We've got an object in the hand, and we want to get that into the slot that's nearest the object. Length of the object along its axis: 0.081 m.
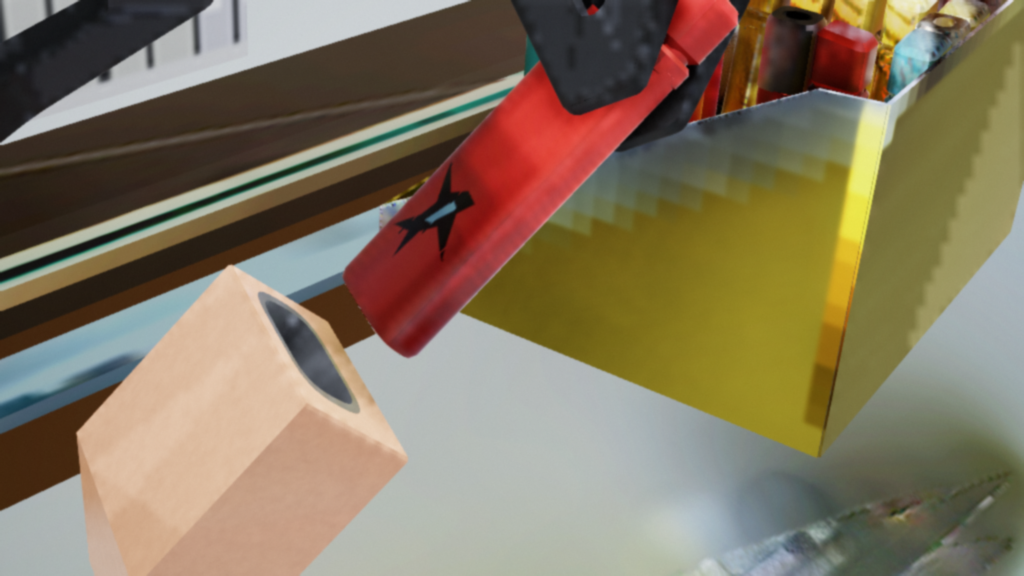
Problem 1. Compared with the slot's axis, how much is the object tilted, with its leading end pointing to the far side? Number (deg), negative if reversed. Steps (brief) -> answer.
Leading end at x=373, y=318
30 mm back along its center line: x=492, y=193
If it were straight, that would be at x=491, y=192
The difference has a component of 0.0 px to the near side
At about 0.73 px/mm, that's 0.0 / 0.73 = 0.0 mm
Its rear end leans asin(0.0 / 30) = 0° that way
Answer: 0
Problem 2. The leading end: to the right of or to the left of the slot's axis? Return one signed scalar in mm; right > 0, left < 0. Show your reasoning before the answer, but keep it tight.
Leading end at x=373, y=318, slot at x=308, y=351
Gap along the axis ≈ 10.5 mm
Pushed straight in, it lands at x=333, y=361
Its miss has a component of 25.5 px right
Scale that way ≈ 5.83 px/mm
Offset = 25.5 / 5.83 = 4.4 mm
Answer: +4.4
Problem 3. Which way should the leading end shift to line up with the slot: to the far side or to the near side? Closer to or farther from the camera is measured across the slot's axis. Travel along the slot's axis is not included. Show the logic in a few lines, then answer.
Leading end at x=373, y=318, slot at x=308, y=351
Gap along the axis ≈ 10.5 mm
Pushed straight in, it lands at x=333, y=361
Its miss has a component of 9.5 px to the far side
Scale that way ≈ 1.57 px/mm
Offset = 9.5 / 1.57 = 6.1 mm
Answer: Near side
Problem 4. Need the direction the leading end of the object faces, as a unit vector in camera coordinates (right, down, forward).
[-0.68, 0.71, 0.16]
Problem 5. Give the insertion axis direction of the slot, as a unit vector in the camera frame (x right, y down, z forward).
[-0.68, 0.72, 0.16]
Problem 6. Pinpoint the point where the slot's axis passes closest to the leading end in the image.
x=349, y=306
